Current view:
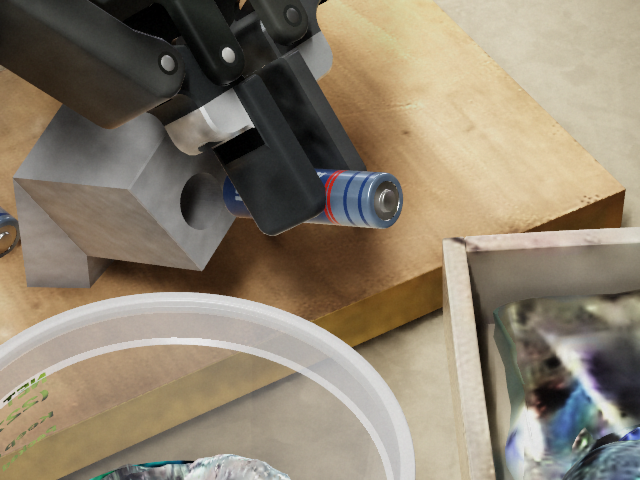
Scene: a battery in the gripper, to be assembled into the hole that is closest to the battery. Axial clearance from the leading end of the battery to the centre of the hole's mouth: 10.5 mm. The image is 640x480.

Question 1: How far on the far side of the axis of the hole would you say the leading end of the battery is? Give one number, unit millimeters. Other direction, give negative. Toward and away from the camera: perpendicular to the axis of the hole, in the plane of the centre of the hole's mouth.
+3

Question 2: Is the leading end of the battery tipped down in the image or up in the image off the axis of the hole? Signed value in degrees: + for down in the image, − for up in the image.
+1

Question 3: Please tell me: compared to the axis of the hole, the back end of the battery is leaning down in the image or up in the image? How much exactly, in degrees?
Up, 1°
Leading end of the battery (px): [239, 190]
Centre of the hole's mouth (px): [201, 201]
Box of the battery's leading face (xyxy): [221, 164, 257, 217]
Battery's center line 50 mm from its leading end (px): [388, 201]
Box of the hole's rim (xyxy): [180, 172, 222, 229]
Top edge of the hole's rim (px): [204, 172]
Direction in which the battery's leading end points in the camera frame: [-0.75, -0.06, 0.66]
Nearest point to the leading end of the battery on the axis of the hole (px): [229, 204]
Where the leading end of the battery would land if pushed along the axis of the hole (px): [212, 188]
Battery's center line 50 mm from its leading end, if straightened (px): [380, 204]
